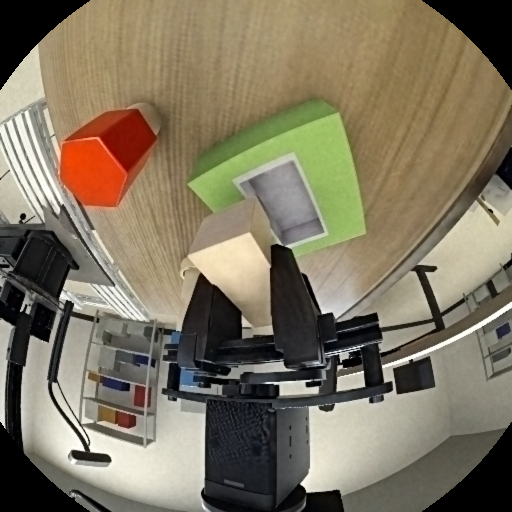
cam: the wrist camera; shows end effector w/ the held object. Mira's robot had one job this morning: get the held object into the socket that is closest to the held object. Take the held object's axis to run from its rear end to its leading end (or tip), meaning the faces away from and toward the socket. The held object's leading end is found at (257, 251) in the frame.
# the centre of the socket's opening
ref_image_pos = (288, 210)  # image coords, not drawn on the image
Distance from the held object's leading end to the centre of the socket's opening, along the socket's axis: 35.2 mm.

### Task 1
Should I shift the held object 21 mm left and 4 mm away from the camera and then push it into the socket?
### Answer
Not yet. That move goes the wrong way. Tilt the held object's rear end 4° right and 12° away from the camera, pivoting on its leading end. Move the held object 21 mm right and 4 mm away from the camera. Then slide it straight in.

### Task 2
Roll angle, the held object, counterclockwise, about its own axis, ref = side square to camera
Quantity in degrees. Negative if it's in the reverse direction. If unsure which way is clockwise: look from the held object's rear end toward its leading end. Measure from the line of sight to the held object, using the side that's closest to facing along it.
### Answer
31

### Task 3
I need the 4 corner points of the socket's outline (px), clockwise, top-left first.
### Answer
(238, 183), (293, 159), (324, 232), (283, 246)

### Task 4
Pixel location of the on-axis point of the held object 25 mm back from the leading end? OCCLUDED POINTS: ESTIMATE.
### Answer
(253, 287)

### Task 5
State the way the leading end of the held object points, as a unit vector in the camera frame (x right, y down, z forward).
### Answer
[0.08, -0.67, 0.73]

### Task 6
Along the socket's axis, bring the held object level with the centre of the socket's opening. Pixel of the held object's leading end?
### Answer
(255, 209)
